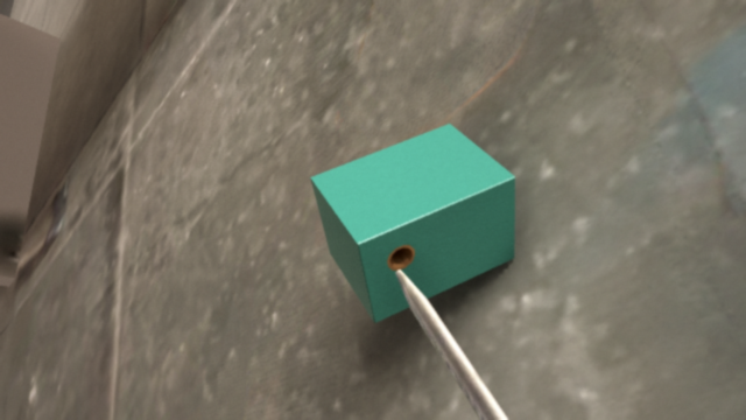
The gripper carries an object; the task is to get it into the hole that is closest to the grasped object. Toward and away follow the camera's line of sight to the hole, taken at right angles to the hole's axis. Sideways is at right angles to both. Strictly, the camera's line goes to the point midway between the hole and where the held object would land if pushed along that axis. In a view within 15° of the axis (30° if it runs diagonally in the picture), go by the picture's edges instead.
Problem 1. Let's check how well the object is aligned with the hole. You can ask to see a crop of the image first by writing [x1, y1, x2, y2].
[330, 220, 450, 340]
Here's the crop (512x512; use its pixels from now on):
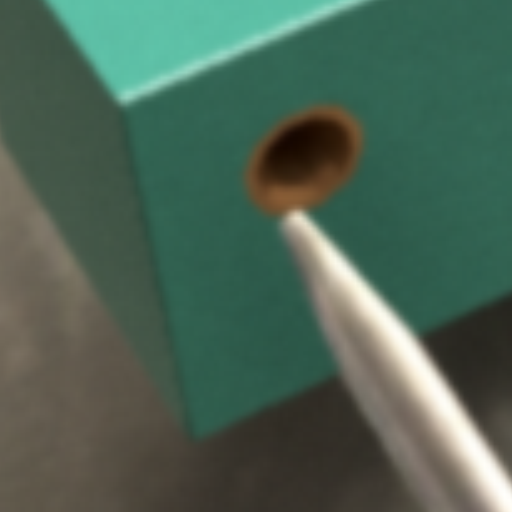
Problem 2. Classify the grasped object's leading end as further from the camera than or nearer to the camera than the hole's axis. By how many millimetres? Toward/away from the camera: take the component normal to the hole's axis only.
4 mm nearer
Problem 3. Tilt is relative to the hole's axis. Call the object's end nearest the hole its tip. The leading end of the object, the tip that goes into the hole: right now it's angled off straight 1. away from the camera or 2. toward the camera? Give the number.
1
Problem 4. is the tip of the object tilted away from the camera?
yes
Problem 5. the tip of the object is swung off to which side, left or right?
right
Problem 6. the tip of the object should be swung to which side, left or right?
left
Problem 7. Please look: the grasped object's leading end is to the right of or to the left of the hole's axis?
left
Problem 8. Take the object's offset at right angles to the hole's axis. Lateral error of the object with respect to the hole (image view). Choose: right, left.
Left
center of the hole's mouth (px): (304, 161)
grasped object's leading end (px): (293, 223)
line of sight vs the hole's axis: 48 degrees
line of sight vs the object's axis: 45 degrees
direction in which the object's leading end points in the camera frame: [-0.36, -0.52, 0.78]
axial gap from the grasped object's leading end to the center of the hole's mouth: 7 mm
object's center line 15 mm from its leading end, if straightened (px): (402, 370)
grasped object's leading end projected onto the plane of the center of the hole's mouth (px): (246, 161)
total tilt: 4 degrees
